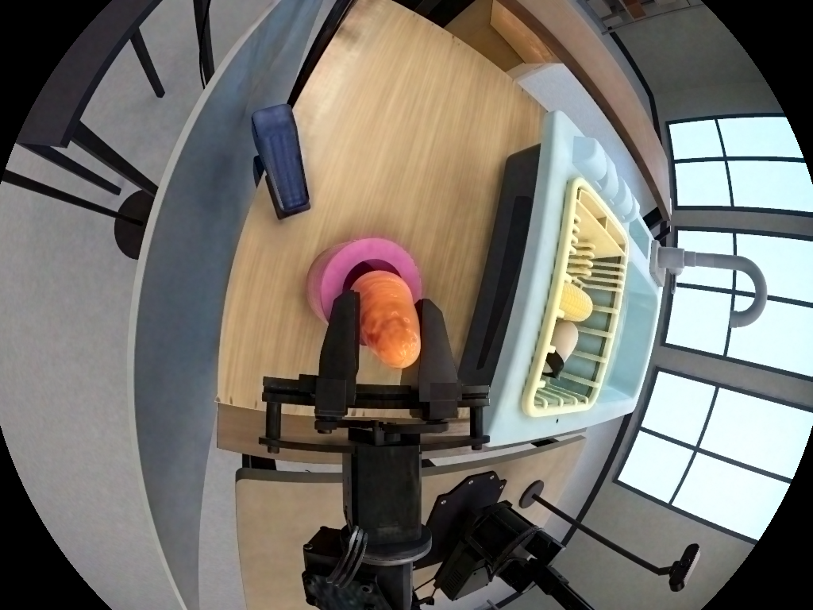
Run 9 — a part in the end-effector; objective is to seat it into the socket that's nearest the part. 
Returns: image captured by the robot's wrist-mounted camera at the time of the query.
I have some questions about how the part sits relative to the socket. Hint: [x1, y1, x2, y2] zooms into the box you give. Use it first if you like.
[260, 200, 480, 420]
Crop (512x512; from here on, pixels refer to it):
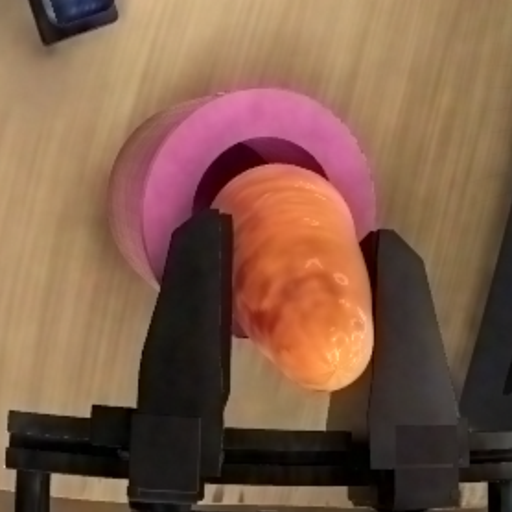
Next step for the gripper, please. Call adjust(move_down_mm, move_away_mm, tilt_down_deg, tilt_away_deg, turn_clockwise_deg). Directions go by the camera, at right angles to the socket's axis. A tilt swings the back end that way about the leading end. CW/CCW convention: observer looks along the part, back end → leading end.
adjust(-3.0, -0.3, -17, 9, 0)
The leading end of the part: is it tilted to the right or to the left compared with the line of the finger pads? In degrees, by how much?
left, 1°
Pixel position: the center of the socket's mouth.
[266, 214]
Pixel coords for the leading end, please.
[274, 230]
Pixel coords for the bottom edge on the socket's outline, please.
[246, 289]
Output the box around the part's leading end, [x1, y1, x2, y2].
[204, 162, 342, 293]
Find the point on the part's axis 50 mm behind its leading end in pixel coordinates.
[323, 341]
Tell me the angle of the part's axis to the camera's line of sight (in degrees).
22°
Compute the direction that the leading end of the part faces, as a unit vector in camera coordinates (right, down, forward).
[-0.24, -0.37, 0.90]
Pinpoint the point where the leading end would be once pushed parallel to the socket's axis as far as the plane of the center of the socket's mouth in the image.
[264, 227]
